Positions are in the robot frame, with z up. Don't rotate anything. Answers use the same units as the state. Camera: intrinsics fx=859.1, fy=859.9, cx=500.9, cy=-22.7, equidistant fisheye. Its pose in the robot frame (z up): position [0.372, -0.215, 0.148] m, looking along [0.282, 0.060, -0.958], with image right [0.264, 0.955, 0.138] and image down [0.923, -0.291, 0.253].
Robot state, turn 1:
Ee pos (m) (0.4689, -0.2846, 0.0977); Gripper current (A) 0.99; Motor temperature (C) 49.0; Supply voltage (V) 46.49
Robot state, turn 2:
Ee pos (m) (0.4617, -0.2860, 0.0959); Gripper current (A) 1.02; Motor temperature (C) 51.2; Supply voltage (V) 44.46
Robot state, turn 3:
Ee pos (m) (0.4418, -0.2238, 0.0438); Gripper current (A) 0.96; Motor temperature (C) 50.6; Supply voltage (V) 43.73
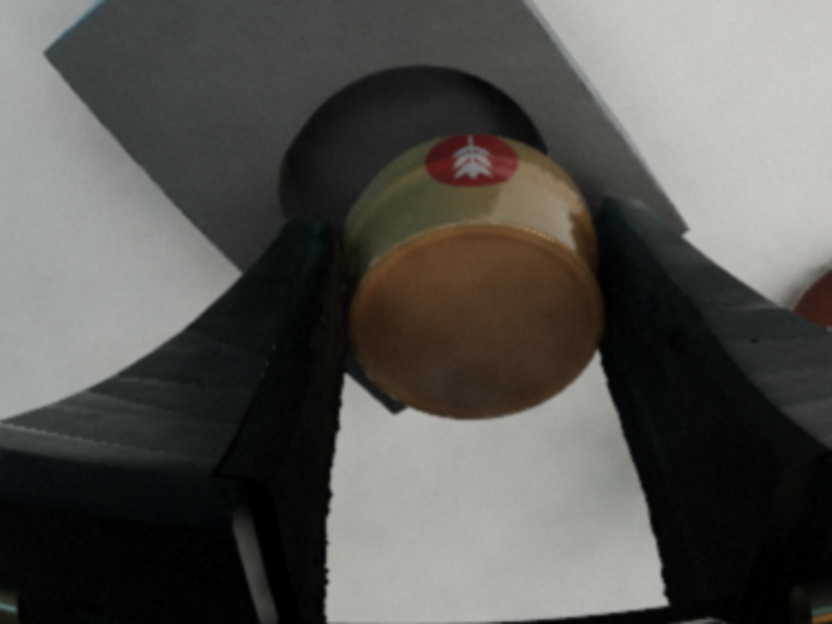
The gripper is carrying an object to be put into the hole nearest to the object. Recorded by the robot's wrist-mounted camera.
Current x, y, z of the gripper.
(0.4418, -0.2238, 0.0438)
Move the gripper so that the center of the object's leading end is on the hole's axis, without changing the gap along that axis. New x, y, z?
(0.4339, -0.2289, 0.0438)
